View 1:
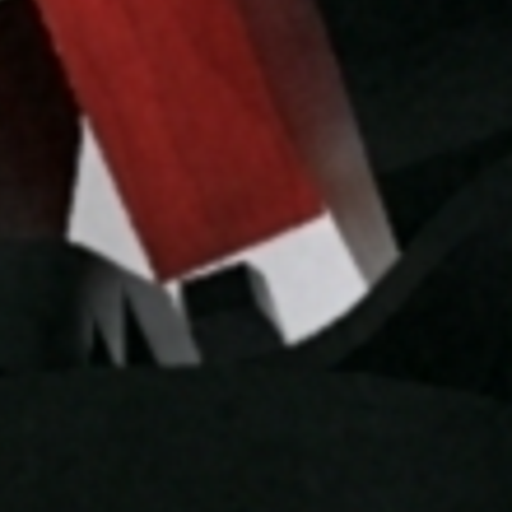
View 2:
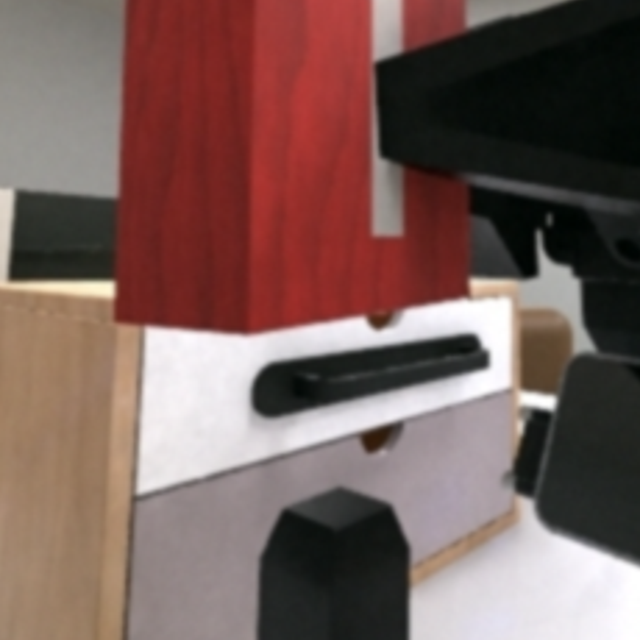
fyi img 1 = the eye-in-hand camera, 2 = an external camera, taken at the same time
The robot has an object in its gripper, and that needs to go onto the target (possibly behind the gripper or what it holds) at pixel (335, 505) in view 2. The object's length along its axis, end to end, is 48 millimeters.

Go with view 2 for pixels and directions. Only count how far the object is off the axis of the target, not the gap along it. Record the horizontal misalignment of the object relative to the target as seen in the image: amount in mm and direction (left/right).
2.0 mm left
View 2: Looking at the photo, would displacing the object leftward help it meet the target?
No
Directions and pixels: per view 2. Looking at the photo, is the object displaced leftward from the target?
Yes
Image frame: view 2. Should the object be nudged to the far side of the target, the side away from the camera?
No
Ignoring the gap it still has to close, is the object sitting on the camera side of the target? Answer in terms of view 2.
No
